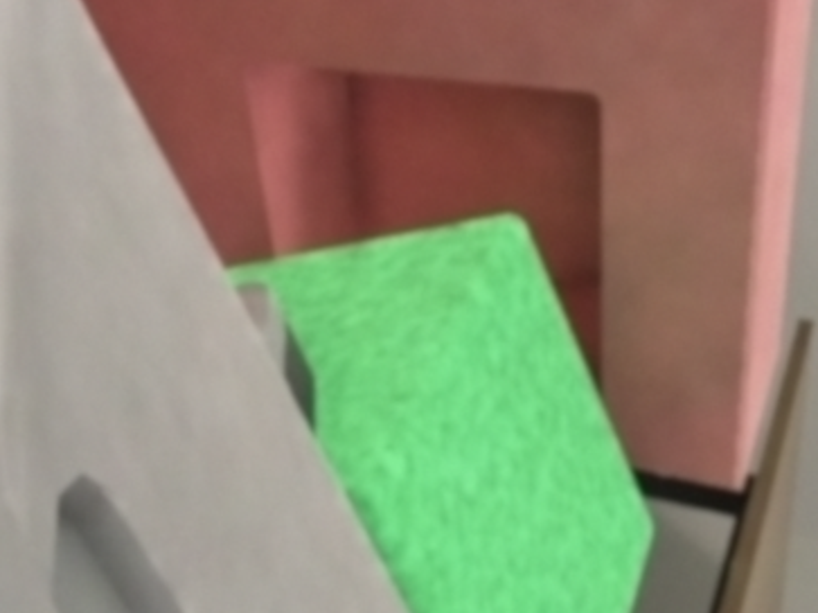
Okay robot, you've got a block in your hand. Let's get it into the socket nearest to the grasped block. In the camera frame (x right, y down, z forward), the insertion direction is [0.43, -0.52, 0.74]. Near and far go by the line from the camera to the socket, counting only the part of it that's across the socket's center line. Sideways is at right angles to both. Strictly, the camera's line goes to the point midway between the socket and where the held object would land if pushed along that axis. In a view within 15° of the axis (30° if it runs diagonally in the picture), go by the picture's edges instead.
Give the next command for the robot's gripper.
Turn the block 19 degrees clockwise, as seen from its rear end. Shift the block 12.9 mm to the left and 9.8 mm nearer to the camera. Then slide it straight in.
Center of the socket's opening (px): [424, 238]
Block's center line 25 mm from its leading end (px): [359, 508]
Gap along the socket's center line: 20.3 mm
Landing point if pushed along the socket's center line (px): [466, 319]
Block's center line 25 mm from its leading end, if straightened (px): [353, 507]
